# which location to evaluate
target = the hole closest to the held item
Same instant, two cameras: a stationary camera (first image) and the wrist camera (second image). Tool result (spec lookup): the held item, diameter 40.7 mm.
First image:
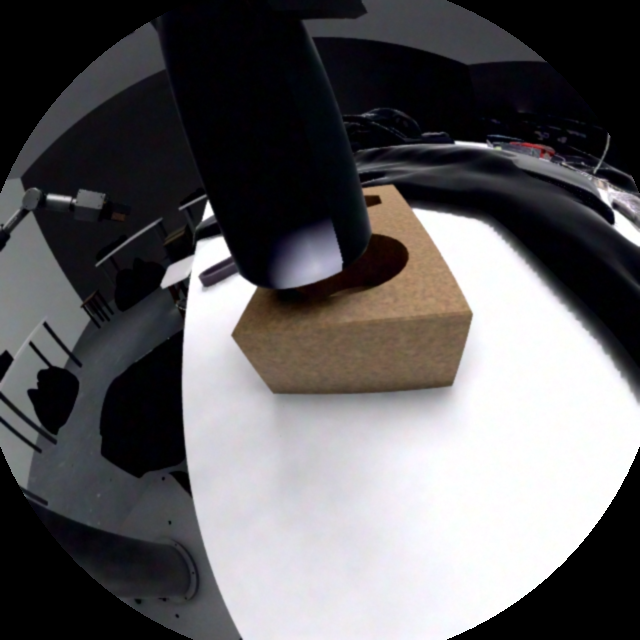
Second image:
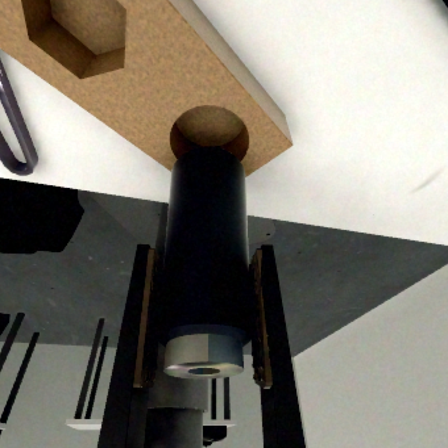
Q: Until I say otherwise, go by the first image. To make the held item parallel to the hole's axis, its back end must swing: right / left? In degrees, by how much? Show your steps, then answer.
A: Leading end at (305, 251)
50 mm back along its center line: (250, 88)
If it were straight, that would be at (251, 88)
The difference has a component of 1.2 px left
At about 4.05 px/mm, that's 1.2 / 4.05 = 0.3 mm
Its back end leans asin(0.3 / 50) = 0° that way
Final answer: 0°

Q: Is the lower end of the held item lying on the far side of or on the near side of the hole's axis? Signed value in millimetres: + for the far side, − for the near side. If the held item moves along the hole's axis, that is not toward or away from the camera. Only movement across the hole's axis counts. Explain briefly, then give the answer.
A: The first image: leading end at (305, 251), hole at (345, 258)
The second image: leading end at (208, 174), hole at (209, 143)
Let g be the gap along the axis, d the offset away from the first image's camera, and s the offset to the right in the first image
s ≈ -11.9 mm
In the first image it looks 4.7 mm out along the axis: 0.89 g + 0.45 d + 0.04 s = 4.7
In the second image it looks -0.2 mm across the axis (right is positive): -0.86 d + 0.52 s = -0.2
Solving: g = 9.3 mm, d = -7.0 mm
Final answer: -7.0

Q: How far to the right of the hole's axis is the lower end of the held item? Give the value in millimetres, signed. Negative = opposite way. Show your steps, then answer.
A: Leading end at (305, 251), hole at (345, 258)
Gap along the axis ≈ 9.3 mm
Pushed straight in, it lands at (313, 276)
Its miss has a component of 36.1 px left
Scale that way ≈ 3.03 px/mm
Offset = 36.1 / 3.03 = 11.9 mm
Final answer: -11.9

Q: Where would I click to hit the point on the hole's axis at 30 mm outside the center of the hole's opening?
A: (324, 171)

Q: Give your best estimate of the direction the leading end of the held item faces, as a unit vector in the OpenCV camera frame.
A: [0.25, 0.72, 0.65]

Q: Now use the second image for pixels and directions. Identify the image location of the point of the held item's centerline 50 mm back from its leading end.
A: (207, 248)

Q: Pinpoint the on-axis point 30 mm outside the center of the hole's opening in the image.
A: (208, 180)

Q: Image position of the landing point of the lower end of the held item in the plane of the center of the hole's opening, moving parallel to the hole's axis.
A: (208, 163)

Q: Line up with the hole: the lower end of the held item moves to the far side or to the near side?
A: Near side

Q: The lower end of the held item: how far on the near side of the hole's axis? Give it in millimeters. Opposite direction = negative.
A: -13.8
